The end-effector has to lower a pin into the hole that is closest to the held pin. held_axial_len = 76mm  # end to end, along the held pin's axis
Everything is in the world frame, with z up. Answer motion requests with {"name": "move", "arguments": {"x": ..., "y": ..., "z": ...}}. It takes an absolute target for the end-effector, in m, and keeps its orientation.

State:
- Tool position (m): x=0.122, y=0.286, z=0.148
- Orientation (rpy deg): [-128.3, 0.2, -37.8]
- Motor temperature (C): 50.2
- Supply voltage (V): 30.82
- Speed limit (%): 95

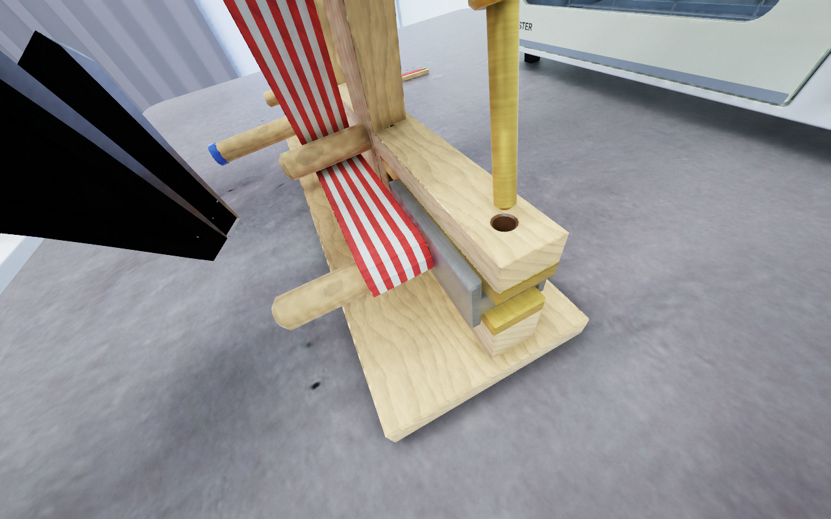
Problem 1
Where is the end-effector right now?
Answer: x=0.122, y=0.286, z=0.148

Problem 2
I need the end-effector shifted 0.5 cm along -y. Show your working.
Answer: Now at x=0.122, y=0.286, z=0.148
Move by x=0.000, y=-0.005, z=0.000
x: 0.122 + 0.000 = 0.122
y: 0.286 - 0.005 = 0.281
z: 0.148 + 0.000 = 0.148
Final answer: {"name": "move", "arguments": {"x": 0.122, "y": 0.281, "z": 0.148}}
